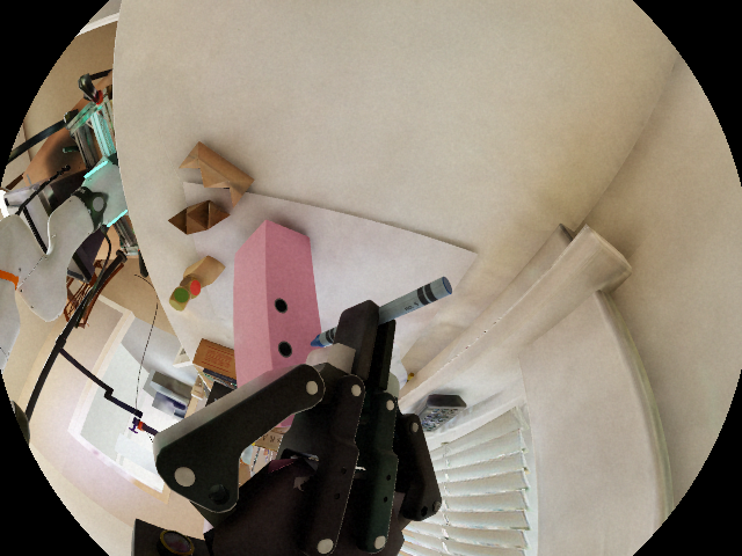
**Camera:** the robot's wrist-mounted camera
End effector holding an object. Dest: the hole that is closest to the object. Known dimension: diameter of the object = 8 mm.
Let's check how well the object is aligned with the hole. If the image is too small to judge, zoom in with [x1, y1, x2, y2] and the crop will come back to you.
[250, 290, 370, 410]
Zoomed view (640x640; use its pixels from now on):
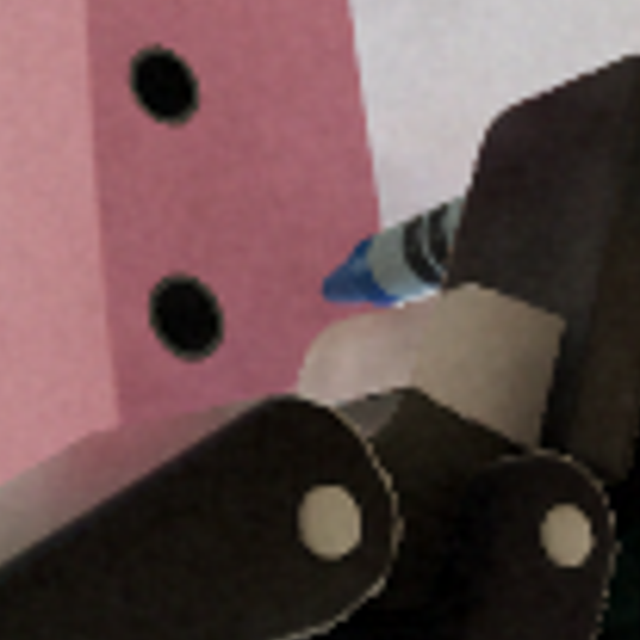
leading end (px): (327, 292)
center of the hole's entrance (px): (187, 317)
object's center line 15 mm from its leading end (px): (409, 259)
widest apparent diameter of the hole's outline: 74 px
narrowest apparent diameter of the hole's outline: 58 px
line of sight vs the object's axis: 39°
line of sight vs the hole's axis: 36°
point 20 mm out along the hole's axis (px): (285, 275)
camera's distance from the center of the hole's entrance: 17.3 cm
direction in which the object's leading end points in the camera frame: [-0.74, 0.41, 0.54]
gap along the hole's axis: 19 mm
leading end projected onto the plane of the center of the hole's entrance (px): (234, 329)
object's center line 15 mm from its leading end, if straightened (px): (414, 257)
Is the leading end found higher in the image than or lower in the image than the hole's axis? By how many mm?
lower, 4 mm
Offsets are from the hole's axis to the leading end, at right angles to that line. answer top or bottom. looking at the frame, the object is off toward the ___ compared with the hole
bottom
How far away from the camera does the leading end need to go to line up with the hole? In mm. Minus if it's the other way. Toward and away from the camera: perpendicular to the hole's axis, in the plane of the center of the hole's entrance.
-6
